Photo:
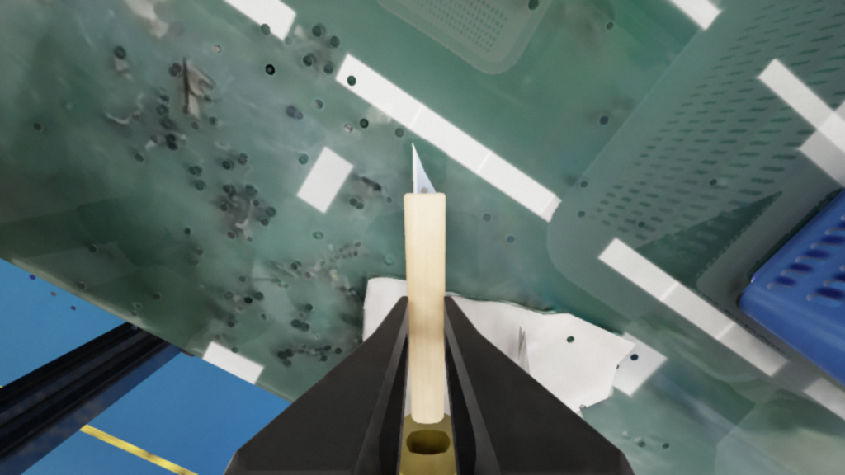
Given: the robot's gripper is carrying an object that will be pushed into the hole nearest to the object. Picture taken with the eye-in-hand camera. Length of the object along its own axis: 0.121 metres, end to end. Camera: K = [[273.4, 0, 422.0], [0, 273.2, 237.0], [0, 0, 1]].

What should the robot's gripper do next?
It's lined up and straight, so guide it straight in.
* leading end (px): (427, 418)
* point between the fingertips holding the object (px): (426, 307)
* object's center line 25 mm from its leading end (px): (427, 372)
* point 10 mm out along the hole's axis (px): (427, 424)
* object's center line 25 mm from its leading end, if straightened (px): (426, 373)
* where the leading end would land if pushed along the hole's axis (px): (428, 438)
